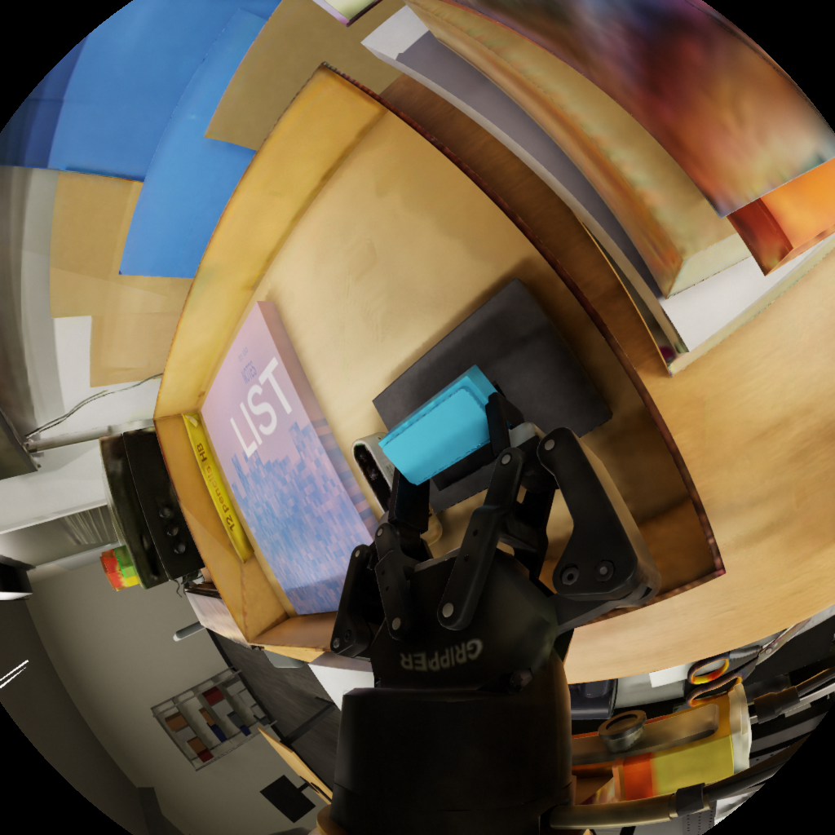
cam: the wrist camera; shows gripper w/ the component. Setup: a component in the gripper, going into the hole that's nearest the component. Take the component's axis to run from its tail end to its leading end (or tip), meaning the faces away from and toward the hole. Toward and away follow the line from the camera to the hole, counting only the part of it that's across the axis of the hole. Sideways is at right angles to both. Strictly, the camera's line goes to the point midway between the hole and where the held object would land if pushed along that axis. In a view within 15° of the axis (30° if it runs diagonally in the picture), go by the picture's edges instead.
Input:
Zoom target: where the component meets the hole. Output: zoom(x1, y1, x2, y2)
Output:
zoom(320, 250, 620, 550)
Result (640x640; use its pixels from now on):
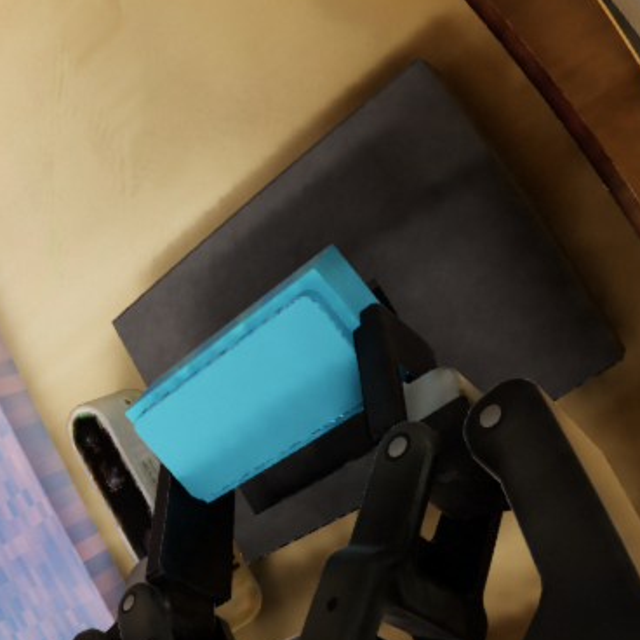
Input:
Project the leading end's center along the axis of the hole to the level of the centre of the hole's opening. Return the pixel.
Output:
(298, 358)
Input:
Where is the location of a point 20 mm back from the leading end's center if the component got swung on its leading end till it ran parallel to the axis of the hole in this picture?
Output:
(234, 379)
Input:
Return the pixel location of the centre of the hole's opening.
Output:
(311, 406)
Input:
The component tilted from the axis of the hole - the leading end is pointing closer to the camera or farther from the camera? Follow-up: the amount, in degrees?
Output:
Farther, 5°
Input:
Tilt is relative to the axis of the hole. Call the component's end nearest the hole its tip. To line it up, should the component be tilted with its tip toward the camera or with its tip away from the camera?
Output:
Tilt it 5° with its tip toward the camera.
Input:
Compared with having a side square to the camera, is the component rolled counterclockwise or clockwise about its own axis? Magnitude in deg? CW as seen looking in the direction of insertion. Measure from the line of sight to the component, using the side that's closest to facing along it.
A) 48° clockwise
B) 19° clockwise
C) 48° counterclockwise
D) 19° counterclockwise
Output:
B
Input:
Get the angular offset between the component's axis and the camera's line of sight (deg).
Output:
30°
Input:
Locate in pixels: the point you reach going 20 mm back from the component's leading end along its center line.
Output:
(252, 401)
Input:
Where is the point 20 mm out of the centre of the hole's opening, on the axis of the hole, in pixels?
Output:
(274, 423)
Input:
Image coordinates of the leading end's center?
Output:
(276, 365)
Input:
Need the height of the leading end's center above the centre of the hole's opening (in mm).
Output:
11.7 mm
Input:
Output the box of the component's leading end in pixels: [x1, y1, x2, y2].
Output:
[154, 242, 415, 467]
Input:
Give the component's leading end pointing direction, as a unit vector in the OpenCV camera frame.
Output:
[0.35, -0.40, 0.85]
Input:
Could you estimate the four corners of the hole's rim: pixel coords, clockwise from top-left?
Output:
(193, 407), (374, 277), (451, 404), (255, 515)
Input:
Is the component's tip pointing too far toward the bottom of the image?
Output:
No
